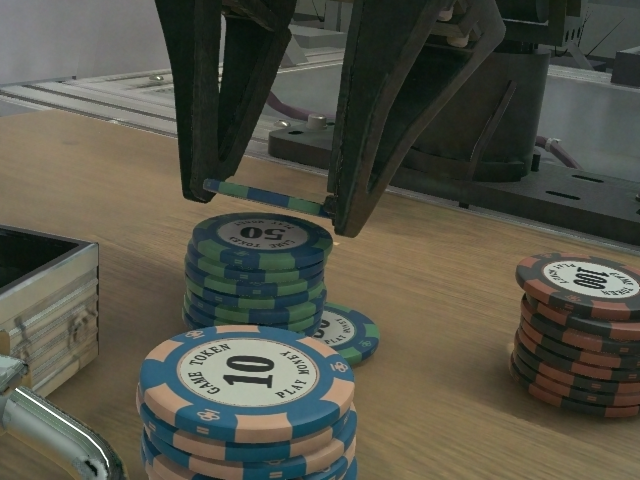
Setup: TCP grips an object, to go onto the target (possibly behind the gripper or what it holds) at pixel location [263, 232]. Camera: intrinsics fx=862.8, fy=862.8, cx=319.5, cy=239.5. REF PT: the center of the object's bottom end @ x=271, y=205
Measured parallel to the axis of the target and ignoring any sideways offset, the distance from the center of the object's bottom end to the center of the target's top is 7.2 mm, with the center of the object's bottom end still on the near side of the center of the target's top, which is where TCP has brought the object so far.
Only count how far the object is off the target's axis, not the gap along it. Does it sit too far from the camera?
Yes.
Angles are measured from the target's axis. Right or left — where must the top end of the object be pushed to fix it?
It must be pushed to the left.
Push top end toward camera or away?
toward
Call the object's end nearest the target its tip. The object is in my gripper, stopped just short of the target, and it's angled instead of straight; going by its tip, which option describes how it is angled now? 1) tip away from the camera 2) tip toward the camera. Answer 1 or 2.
2
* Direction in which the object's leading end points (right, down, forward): [-0.23, 0.97, 0.01]
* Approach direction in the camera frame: [-0.09, 0.94, 0.33]
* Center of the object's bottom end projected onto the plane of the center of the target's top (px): x=269, y=229
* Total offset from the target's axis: 3.8 mm
